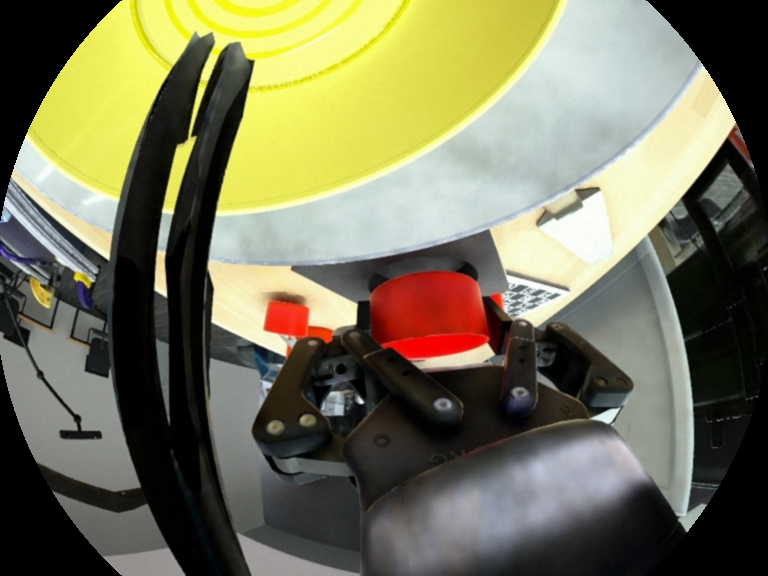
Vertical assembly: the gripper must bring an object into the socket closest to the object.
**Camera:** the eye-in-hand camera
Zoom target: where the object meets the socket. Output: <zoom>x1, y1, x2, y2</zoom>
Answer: <zoom>280, 190, 490, 400</zoom>
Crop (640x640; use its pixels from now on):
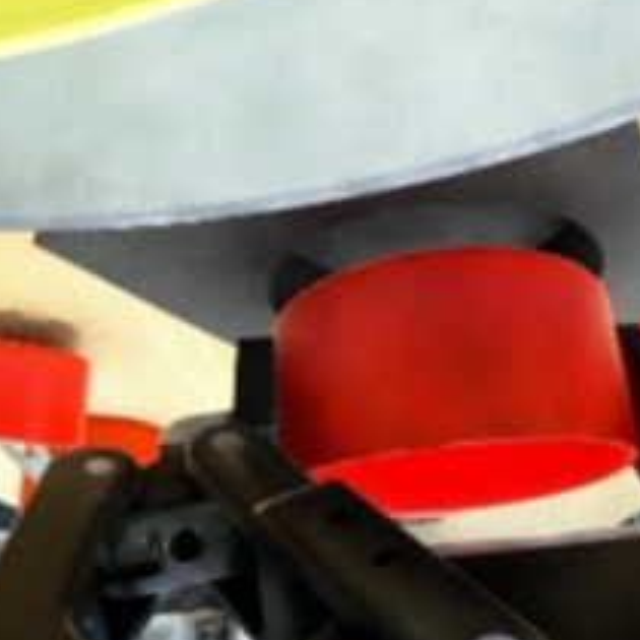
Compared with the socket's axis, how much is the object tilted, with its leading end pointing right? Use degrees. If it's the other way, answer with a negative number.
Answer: -1
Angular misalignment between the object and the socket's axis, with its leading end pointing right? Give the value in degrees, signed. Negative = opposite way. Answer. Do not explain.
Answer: -1
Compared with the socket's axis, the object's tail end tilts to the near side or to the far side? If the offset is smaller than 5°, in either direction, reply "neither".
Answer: neither
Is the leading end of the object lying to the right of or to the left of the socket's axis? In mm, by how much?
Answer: left, 0.1 mm
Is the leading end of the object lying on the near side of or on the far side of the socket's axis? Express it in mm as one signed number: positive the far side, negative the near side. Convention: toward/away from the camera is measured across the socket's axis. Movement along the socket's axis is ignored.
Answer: -9.7
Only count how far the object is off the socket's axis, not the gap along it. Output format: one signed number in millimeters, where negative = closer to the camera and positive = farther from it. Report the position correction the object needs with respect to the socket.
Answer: 9.7
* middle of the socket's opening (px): [437, 289]
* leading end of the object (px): [439, 318]
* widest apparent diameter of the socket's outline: 339 px
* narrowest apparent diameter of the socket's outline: 145 px
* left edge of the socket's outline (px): [271, 307]
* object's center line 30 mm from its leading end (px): [454, 457]
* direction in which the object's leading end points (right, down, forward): [-0.05, -0.91, 0.41]
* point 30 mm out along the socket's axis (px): [449, 417]
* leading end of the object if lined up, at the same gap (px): [441, 335]
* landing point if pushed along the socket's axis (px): [434, 271]
